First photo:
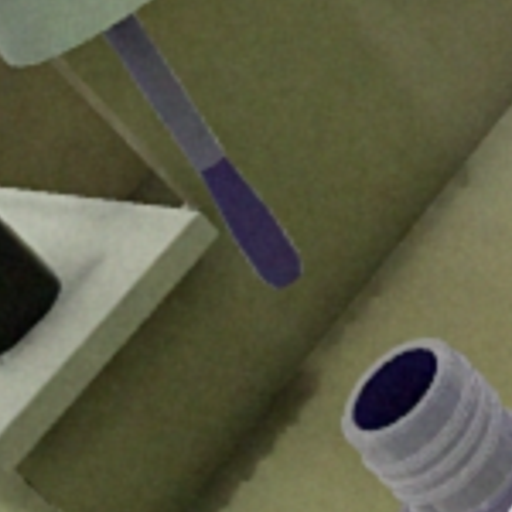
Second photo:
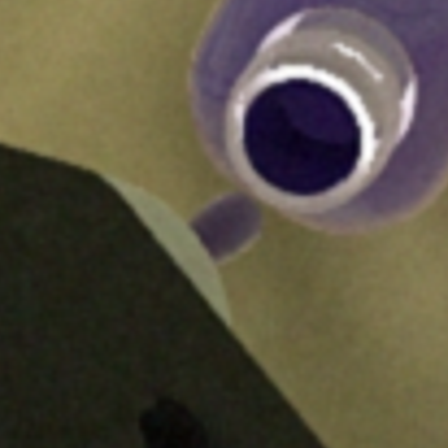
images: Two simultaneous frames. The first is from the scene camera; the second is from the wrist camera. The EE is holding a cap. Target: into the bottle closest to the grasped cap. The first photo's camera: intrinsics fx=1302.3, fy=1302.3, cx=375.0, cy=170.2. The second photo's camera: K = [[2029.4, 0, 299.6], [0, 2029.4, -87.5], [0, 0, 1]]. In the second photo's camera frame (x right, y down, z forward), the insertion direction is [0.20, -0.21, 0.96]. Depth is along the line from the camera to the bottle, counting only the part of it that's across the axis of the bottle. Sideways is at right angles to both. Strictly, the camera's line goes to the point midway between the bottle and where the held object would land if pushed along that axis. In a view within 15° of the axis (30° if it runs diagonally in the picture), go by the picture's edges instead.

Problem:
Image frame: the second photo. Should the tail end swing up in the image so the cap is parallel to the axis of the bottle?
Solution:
No
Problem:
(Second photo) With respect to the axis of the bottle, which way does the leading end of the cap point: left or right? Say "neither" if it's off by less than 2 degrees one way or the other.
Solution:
Right
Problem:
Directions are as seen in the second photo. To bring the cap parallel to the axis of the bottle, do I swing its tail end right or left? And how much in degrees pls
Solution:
Right, 5 degrees
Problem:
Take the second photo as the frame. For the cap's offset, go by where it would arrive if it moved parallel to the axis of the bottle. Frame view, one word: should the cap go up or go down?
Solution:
up
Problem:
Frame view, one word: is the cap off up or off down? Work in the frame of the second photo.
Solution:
down
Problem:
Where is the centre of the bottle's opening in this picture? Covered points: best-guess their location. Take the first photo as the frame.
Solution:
(393, 388)
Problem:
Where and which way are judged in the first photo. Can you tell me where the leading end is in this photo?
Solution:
(288, 278)
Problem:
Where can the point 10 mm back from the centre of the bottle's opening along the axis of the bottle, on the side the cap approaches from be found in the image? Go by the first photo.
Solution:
(323, 313)
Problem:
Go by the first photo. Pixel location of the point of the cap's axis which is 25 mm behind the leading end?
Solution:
(124, 32)
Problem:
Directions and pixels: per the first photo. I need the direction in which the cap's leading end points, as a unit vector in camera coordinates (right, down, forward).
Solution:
[0.48, 0.79, 0.38]
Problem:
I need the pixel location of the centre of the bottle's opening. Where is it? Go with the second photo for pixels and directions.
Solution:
(301, 137)
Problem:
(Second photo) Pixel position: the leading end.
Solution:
(241, 215)
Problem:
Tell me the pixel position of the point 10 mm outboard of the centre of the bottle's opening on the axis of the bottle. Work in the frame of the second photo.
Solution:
(272, 182)
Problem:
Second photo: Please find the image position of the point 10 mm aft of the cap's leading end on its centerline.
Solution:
(193, 249)
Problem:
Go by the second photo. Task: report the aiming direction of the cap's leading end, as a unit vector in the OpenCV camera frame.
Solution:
[0.29, -0.07, 0.96]
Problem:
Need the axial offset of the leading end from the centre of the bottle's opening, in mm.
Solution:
13.8 mm
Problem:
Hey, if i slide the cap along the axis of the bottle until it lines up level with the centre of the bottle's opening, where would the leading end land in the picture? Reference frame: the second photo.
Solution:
(284, 152)
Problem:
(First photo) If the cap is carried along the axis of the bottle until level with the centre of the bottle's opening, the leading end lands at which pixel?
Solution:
(385, 381)
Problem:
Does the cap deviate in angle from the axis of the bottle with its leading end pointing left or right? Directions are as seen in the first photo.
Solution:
Left
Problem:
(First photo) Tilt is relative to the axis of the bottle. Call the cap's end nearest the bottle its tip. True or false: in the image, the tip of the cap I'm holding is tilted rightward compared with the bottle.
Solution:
False
